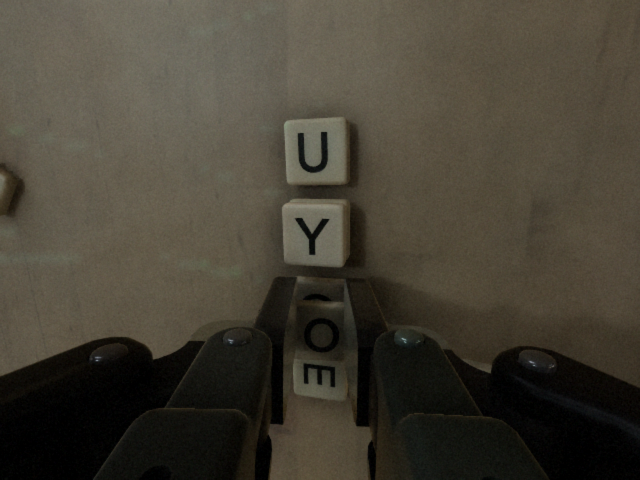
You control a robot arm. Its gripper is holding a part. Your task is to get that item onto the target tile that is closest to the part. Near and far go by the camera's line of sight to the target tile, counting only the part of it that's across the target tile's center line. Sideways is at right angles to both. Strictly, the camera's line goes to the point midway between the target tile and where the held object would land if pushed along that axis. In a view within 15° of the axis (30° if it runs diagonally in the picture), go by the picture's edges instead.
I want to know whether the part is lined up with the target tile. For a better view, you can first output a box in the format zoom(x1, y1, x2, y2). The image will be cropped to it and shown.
zoom(220, 240, 390, 410)
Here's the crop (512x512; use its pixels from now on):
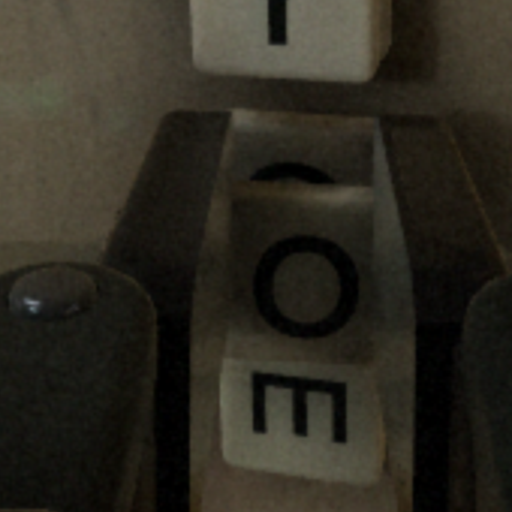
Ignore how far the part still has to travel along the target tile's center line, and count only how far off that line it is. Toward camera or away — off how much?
3.8 mm away from the camera.
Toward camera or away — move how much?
3.8 mm toward the camera.
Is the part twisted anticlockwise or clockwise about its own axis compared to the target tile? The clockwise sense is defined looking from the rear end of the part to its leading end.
Clockwise
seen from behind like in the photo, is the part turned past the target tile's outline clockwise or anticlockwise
clockwise
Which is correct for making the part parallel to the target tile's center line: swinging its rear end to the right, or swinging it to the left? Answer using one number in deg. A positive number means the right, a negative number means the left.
-9
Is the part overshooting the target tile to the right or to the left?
right
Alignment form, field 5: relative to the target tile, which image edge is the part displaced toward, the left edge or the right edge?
Right edge
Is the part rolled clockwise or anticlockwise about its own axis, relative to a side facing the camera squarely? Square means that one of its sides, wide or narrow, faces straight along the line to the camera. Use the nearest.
Anticlockwise
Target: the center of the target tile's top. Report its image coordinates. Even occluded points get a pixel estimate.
(295, 208)
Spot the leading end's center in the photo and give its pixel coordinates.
(305, 264)
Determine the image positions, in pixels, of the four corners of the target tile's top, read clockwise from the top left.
(207, 119), (382, 131), (382, 297), (214, 279)
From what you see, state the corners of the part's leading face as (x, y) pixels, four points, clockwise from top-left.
(217, 177), (399, 186), (389, 348), (215, 338)
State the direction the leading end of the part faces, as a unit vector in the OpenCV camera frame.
[0.05, -0.24, 0.97]
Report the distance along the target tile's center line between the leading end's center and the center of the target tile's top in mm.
2.9 mm
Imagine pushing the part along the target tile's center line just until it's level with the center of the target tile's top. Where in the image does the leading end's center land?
(311, 251)
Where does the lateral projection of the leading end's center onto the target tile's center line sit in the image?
(289, 220)
